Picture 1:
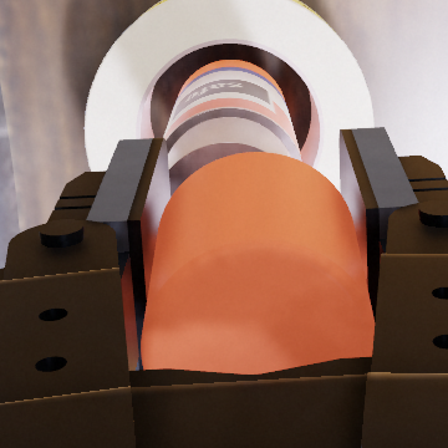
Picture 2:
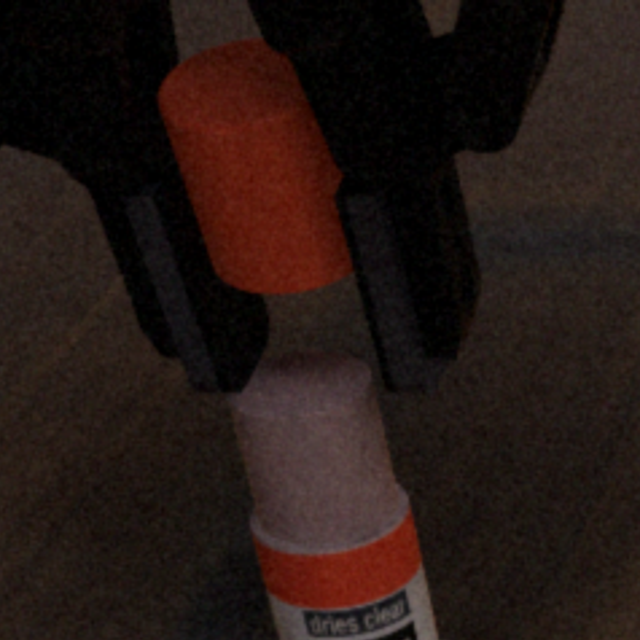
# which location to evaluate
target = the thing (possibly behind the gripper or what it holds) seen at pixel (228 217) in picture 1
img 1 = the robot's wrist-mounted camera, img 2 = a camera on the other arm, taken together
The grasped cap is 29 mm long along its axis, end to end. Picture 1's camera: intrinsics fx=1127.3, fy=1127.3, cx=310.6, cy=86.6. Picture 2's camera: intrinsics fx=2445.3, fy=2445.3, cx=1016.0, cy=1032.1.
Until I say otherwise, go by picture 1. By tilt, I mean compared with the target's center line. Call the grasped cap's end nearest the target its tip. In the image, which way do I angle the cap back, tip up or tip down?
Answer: Tip down
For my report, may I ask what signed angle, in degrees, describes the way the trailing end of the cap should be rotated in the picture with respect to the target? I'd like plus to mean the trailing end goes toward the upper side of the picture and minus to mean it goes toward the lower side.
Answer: +9°
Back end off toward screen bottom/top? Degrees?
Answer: Toward screen bottom, 9°
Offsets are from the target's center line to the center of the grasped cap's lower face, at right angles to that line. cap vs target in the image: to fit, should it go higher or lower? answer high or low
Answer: low
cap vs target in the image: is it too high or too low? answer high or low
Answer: high
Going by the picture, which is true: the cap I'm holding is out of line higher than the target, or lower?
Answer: higher
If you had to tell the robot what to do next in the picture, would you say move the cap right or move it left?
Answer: I'd say move it left.
